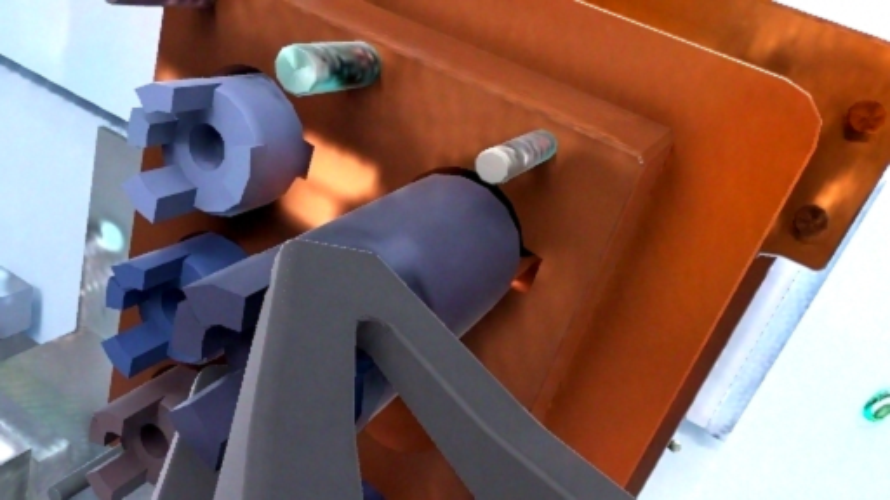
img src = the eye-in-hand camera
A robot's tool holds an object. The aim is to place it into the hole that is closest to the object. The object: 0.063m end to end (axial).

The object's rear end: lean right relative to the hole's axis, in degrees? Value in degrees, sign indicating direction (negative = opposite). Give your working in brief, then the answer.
Leading end at (455, 244)
50 mm back along its center line: (295, 352)
If it were straight, that would be at (305, 340)
The difference has a component of 11.9 px left
At about 6.06 px/mm, that's 11.9 / 6.06 = 2.0 mm
Its rear end leans asin(2.0 / 50) = 2° that way, so its leading end points right
=> -2
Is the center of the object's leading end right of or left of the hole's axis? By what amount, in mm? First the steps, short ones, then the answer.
Leading end at (455, 244), hole at (464, 239)
Gap along the axis ≈ 5.6 mm
Pushed straight in, it lands at (466, 237)
Its miss has a component of 2.5 px right
Scale that way ≈ 4.52 px/mm
Offset = 2.5 / 4.52 = 0.6 mm
=> right, 0.6 mm
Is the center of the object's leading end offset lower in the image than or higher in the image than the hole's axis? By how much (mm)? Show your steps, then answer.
Leading end at (455, 244), hole at (464, 239)
Gap along the axis ≈ 5.6 mm
Pushed straight in, it lands at (466, 237)
Its miss has a component of 2.2 px up in the image
Scale that way ≈ 4.68 px/mm
Offset = 2.2 / 4.68 = 0.5 mm
=> higher, 0.5 mm
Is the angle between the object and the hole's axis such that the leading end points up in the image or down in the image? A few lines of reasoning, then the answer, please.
Leading end at (455, 244)
50 mm back along its center line: (295, 352)
If it were straight, that would be at (305, 340)
The difference has a component of 14.7 px down in the image
At about 6.58 px/mm, that's 14.7 / 6.58 = 2.2 mm
Its rear end leans asin(2.2 / 50) = 3° that way, so its leading end points up in the image
=> up
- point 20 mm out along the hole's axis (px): (419, 267)
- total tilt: 3°
